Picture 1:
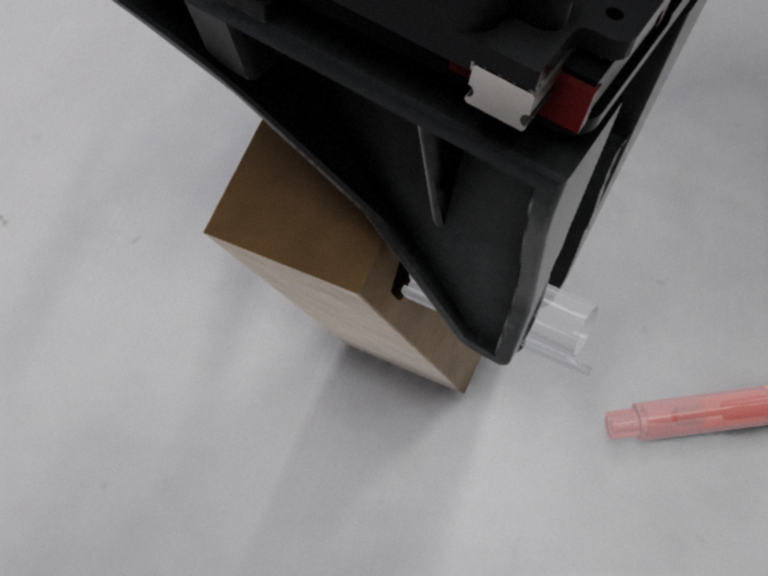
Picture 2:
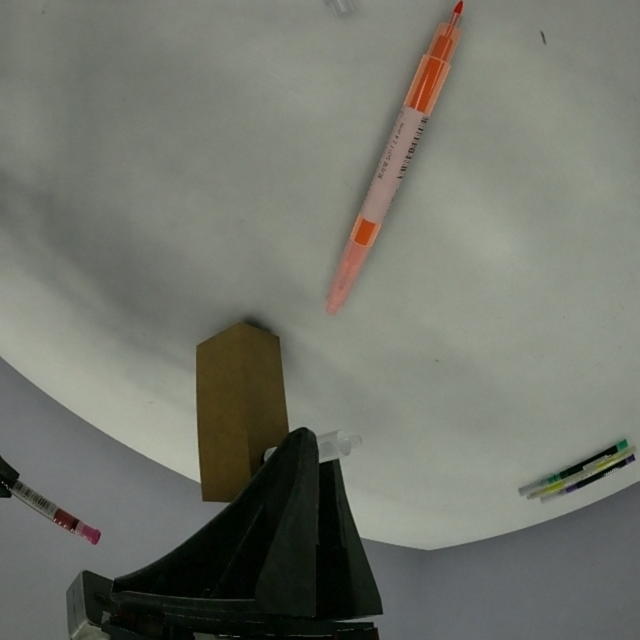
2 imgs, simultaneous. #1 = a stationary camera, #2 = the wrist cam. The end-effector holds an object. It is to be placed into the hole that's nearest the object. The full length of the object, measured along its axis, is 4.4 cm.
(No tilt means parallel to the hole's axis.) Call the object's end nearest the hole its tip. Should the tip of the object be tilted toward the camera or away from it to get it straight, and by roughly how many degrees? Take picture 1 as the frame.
Away from the camera, 3.3°
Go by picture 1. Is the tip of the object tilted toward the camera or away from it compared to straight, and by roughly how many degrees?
Toward the camera, 3.3°
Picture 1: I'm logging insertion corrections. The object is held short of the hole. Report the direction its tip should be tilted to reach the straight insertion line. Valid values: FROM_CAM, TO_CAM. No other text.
FROM_CAM
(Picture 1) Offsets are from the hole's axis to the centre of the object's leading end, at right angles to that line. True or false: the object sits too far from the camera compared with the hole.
True
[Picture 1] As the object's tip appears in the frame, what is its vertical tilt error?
Tip tilted up
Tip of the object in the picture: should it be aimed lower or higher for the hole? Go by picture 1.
lower
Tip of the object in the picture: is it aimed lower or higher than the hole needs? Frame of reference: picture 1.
higher
